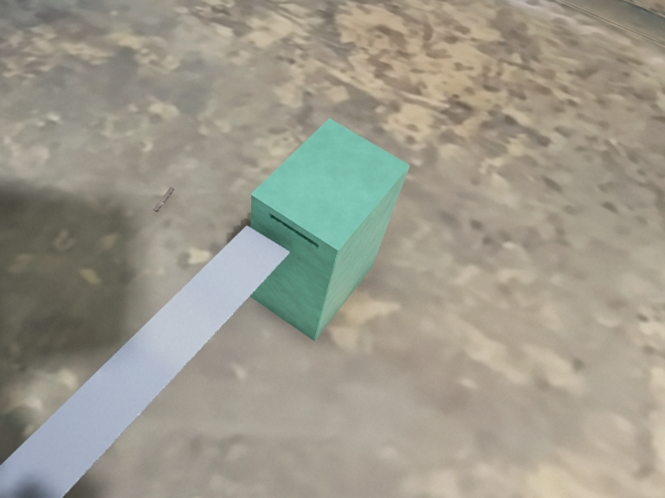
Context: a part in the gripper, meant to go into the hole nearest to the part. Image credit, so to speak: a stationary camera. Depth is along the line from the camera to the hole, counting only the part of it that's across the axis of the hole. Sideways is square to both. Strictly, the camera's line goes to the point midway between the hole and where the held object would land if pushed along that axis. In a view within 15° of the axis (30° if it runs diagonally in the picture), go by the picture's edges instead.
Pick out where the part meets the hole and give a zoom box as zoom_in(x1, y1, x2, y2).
zoom_in(140, 170, 370, 400)
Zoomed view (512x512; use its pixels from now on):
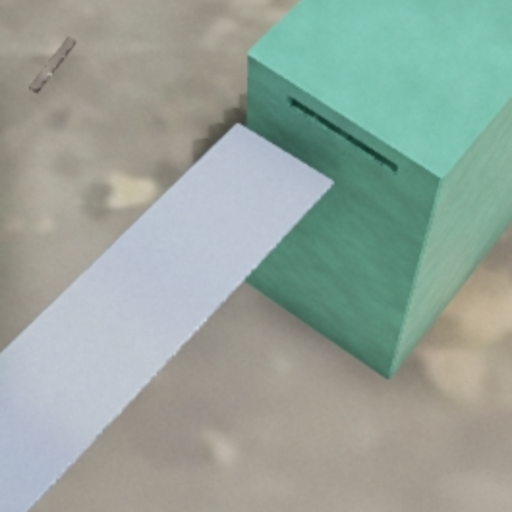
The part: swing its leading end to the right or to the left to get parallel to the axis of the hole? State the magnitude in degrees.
left, 1°
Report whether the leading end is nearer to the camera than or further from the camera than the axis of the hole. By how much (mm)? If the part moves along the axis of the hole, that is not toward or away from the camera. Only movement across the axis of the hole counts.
further, 9.1 mm
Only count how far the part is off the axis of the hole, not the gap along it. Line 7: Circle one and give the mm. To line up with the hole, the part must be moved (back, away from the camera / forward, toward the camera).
Forward, toward the camera, 9.1 mm
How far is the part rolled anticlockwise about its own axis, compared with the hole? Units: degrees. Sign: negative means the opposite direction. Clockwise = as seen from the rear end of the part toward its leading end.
5
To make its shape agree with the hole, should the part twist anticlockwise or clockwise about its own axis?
clockwise
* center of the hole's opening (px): (340, 134)
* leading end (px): (284, 152)
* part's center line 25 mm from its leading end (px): (181, 258)
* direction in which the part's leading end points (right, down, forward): [0.57, -0.65, 0.50]
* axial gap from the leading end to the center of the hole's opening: 4.4 mm
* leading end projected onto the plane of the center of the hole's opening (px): (301, 135)
